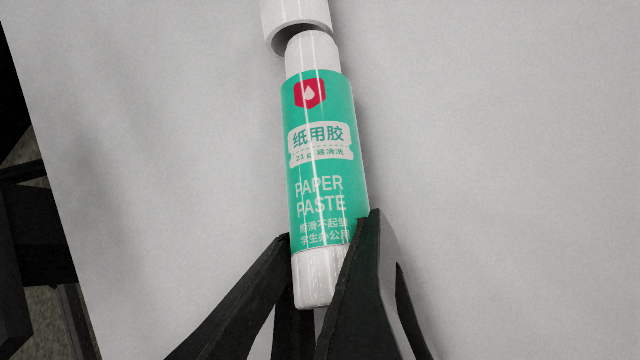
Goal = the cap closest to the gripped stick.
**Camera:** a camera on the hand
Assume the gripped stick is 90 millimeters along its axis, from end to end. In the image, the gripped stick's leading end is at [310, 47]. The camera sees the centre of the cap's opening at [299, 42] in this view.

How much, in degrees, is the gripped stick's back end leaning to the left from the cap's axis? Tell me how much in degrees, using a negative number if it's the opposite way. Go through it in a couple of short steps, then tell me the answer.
Leading end at [310, 47]
50 mm back along its center line: [324, 173]
If it were straight, that would be at [332, 177]
The difference has a component of 7.1 px to the left
At about 3.08 px/mm, that's 7.1 / 3.08 = 2.3 mm
Its back end leans asin(2.3 / 50) = 3° that way, so its leading end points to the right
=> +3

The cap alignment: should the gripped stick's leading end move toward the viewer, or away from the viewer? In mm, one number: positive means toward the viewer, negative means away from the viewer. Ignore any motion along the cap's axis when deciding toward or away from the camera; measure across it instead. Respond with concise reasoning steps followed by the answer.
Leading end at [310, 47], cap at [299, 42]
Gap along the axis ≈ 2.5 mm
Pushed straight in, it lands at [309, 41]
Its miss has a component of 0.8 px away from the viewer
Scale that way ≈ 1.67 px/mm
Offset = 0.8 / 1.67 = 0.5 mm
=> +0.5

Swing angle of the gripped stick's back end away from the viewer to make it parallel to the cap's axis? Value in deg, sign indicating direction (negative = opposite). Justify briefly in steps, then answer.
If it were straight, the gripped stick would be seen about 56° from end-on
It's seen about 50° from end-on
Its back end leans 56 - 50 = 6° toward the viewer, so its leading end points away from the viewer
=> +6
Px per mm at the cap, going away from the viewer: 1.7
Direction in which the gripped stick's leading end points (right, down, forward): [-0.10, -0.93, 0.36]
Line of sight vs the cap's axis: 55 deg
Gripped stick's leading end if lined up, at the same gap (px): [300, 48]
